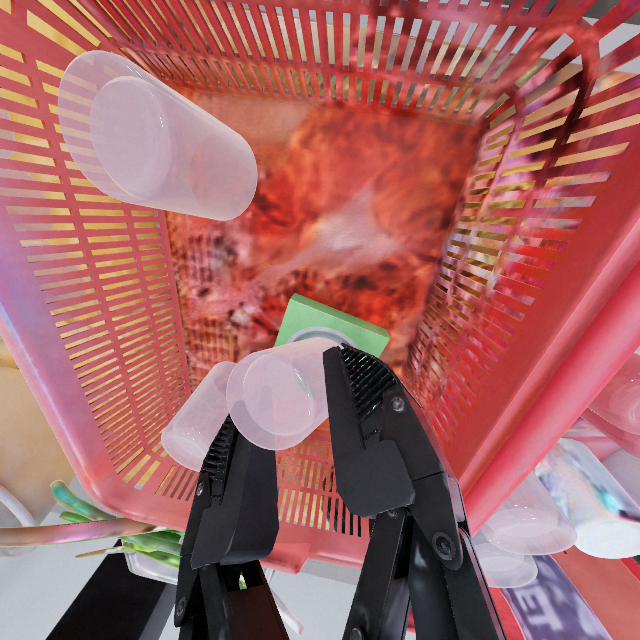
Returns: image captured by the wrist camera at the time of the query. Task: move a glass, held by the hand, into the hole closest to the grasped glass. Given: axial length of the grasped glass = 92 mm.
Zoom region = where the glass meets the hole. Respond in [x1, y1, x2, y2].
[190, 290, 470, 570]
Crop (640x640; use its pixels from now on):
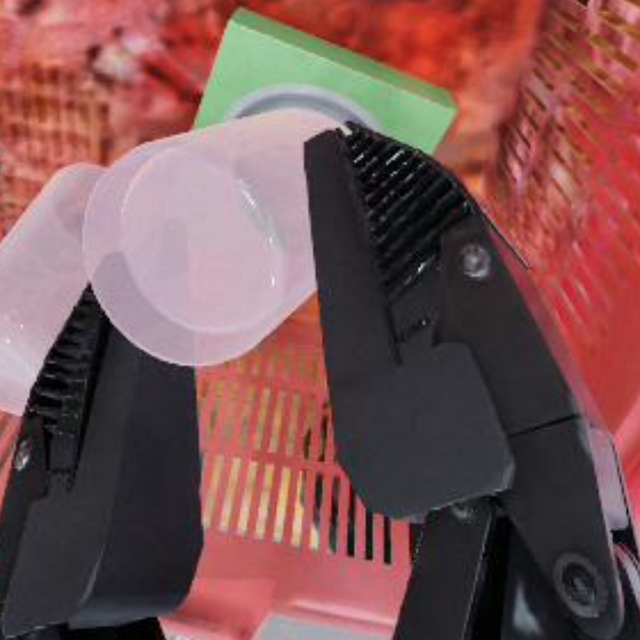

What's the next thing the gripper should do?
Tilt the glass's back end 17° right and 24° farther from the camera, pivoting on its leading end. Then push it straight in.

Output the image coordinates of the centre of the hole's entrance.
(304, 159)

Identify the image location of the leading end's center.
(302, 183)

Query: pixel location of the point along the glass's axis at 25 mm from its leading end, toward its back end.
(279, 195)

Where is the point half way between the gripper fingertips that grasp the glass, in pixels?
(239, 173)

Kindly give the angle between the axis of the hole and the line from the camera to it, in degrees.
34

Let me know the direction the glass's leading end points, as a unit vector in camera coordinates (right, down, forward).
[0.34, 0.06, 0.94]

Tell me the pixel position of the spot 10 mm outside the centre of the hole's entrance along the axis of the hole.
(302, 173)

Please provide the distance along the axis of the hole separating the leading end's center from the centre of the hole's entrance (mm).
17

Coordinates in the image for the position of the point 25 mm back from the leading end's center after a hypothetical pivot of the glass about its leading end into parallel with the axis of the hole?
(295, 226)

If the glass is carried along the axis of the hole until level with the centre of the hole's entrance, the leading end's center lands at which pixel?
(306, 159)
